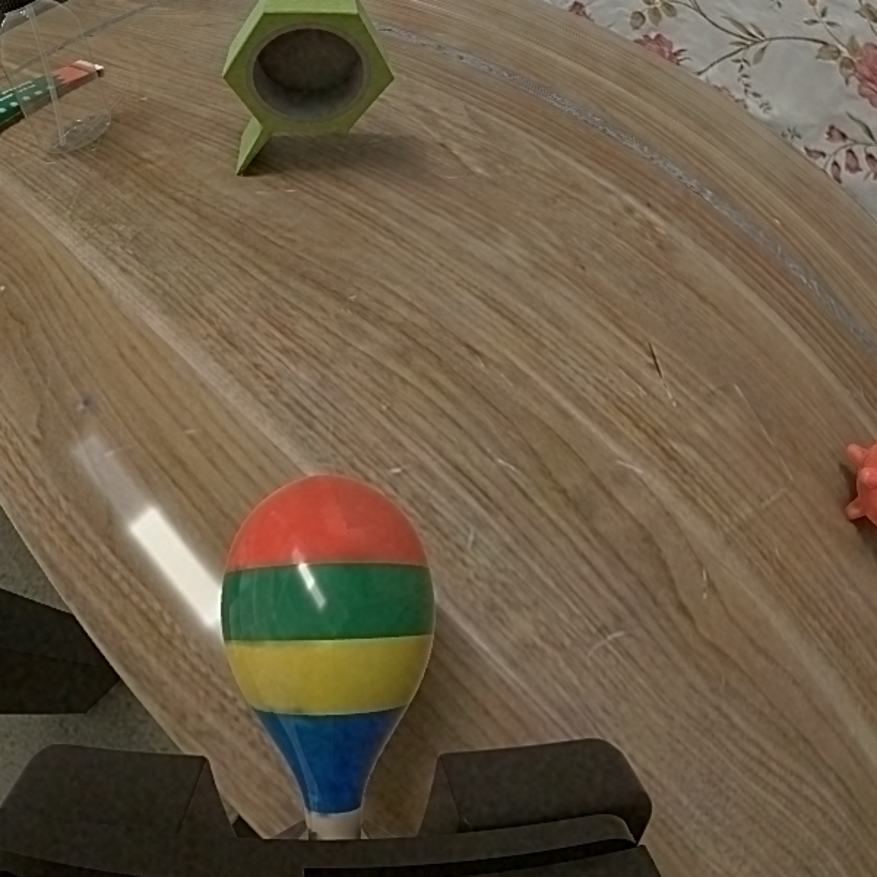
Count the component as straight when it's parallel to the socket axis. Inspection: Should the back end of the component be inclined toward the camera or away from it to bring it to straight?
The back end should be inclined 7.2° toward the camera.
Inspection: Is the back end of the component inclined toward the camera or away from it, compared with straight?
The back end is inclined 7.2° away from the camera.
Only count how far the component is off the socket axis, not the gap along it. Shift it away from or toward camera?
Toward
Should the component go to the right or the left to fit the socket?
It should go to the left.
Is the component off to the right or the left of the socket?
It's off to the right.
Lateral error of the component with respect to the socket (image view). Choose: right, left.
Right
